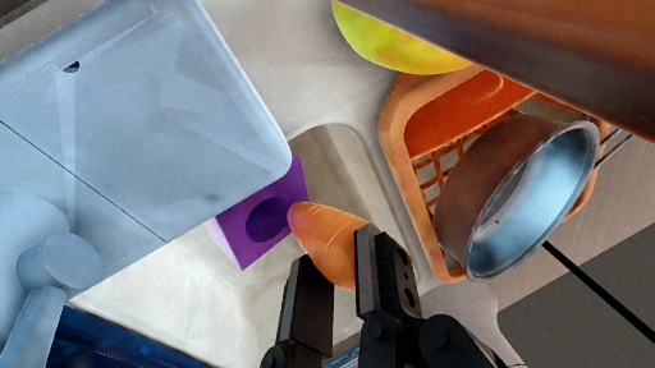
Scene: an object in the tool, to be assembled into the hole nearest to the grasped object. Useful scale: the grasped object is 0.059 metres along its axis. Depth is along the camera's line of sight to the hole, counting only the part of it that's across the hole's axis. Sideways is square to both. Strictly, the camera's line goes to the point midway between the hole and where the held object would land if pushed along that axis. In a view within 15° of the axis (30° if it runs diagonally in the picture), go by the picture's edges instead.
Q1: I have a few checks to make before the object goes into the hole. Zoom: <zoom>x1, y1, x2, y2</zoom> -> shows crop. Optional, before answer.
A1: <zoom>220, 130, 390, 300</zoom>
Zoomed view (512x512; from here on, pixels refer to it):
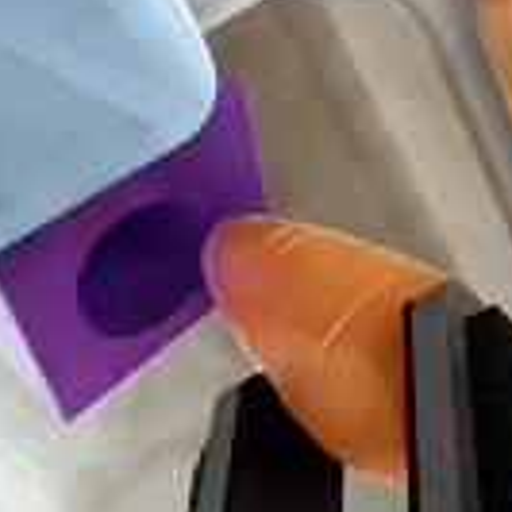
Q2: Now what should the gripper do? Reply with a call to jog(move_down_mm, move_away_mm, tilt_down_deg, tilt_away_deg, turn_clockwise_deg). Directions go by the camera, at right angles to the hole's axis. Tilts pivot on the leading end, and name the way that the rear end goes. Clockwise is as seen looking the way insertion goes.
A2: jog(11.1, -8.5, 0, 1, 0)
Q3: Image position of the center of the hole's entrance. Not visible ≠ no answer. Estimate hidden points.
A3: (148, 268)
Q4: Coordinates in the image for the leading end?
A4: (215, 237)
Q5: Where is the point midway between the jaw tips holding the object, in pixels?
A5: (371, 406)
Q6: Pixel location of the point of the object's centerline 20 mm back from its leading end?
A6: (293, 294)
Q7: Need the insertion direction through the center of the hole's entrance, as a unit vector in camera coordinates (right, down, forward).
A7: [-0.70, -0.43, 0.57]
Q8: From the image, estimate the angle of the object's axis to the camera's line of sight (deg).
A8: 51
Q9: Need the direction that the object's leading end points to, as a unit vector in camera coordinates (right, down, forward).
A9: [-0.70, -0.41, 0.59]
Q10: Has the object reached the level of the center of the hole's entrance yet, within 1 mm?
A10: Yes
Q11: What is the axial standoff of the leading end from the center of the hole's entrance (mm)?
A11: 0
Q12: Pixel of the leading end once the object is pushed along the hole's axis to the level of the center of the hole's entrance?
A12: (214, 236)
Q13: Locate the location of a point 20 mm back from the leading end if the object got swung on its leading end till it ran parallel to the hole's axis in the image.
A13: (294, 295)
